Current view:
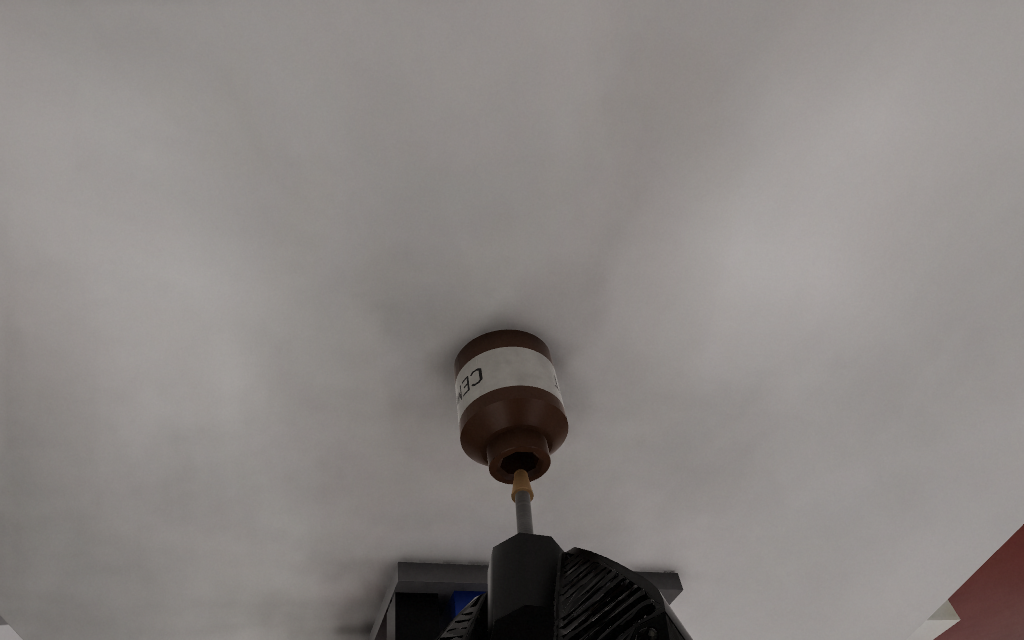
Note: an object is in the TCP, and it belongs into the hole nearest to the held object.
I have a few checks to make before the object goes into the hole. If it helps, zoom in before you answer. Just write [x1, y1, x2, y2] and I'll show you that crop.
[450, 410, 590, 550]
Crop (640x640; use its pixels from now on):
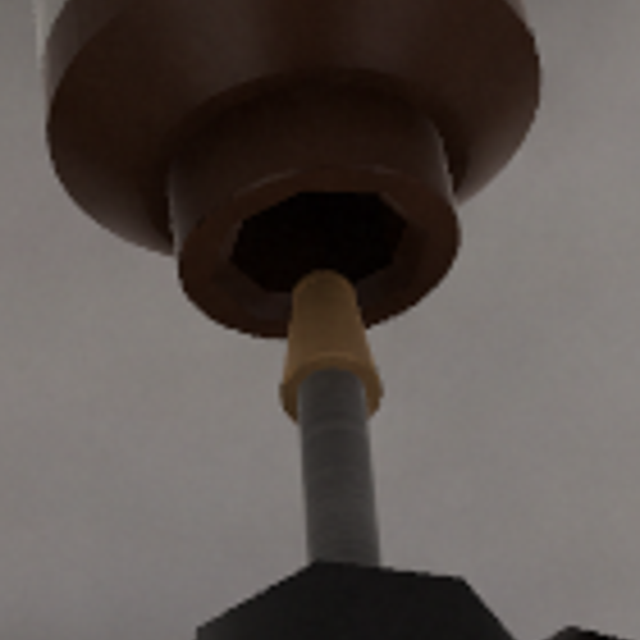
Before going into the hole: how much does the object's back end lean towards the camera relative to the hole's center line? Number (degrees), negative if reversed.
+18
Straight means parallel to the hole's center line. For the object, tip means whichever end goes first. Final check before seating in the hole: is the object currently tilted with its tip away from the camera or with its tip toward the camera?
It is tilted with its tip 18° away from the camera.
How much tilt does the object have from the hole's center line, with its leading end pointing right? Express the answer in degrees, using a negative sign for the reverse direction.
+3
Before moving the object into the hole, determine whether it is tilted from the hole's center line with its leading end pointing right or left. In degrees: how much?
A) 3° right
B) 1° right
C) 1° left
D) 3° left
A
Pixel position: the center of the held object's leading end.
[322, 282]
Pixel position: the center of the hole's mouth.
[320, 257]
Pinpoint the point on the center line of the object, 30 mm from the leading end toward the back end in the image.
[344, 554]
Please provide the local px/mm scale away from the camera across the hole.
7.8
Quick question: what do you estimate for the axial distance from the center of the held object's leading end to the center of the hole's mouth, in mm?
2.6 mm
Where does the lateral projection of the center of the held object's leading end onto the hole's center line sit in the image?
[325, 285]
